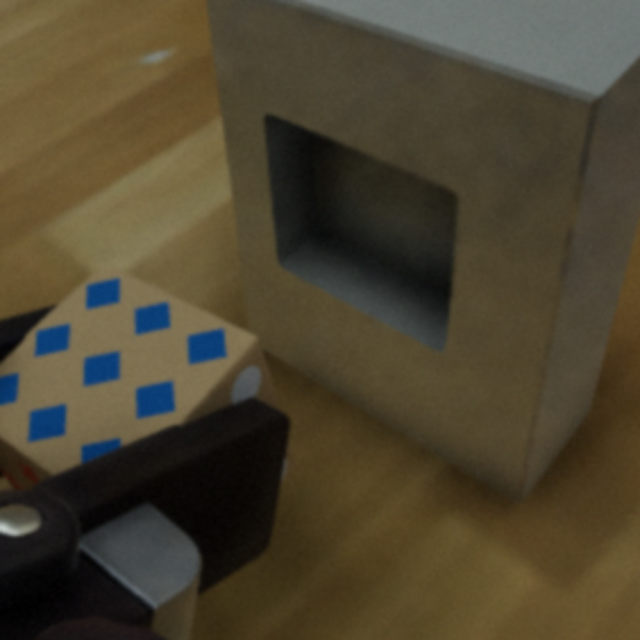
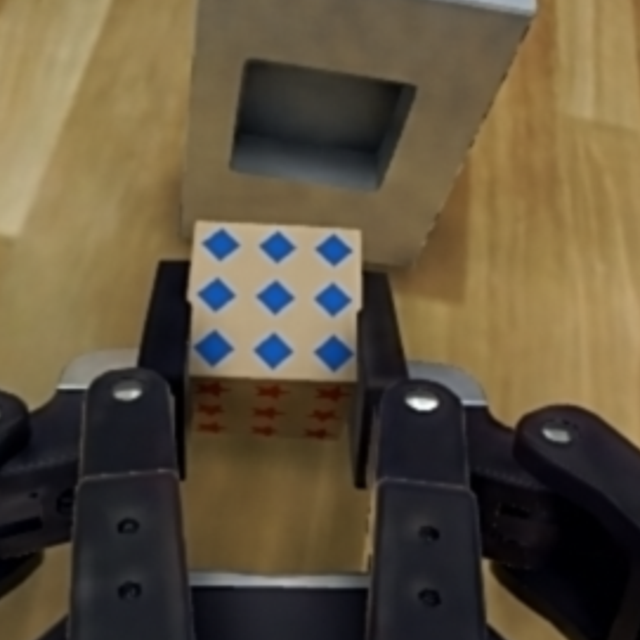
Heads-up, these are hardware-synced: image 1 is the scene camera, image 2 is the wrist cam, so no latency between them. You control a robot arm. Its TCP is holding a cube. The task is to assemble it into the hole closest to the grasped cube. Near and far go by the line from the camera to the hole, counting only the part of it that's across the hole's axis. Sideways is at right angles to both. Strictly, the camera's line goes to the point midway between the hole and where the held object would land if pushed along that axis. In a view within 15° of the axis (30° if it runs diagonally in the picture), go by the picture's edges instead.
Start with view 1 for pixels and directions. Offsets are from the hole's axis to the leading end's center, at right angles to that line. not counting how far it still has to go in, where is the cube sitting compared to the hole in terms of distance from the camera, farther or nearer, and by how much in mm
farther, 9.0 mm
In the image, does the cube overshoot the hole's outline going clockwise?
No.
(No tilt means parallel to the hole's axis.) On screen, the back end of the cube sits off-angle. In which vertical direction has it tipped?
Down
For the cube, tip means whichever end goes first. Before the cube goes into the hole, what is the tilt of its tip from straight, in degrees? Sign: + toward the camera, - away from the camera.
+4°
